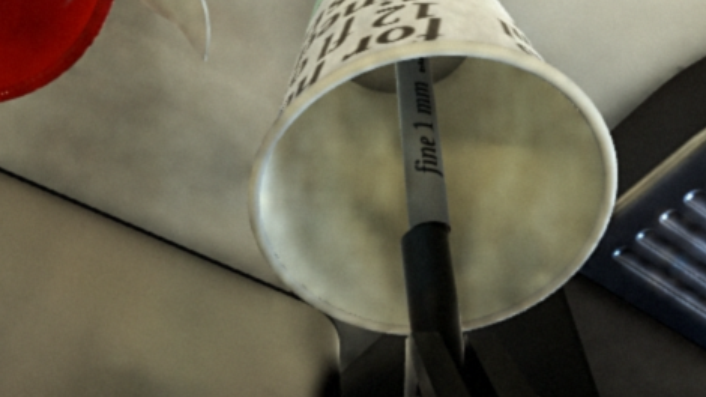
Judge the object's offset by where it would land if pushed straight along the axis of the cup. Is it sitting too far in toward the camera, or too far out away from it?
Too far out away from it

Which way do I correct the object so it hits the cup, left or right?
right

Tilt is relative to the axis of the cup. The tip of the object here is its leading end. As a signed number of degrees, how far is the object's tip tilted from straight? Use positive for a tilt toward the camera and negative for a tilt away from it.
+8°

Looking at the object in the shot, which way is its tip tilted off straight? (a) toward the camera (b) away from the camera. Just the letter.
a

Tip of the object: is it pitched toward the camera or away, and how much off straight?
Toward, 8°
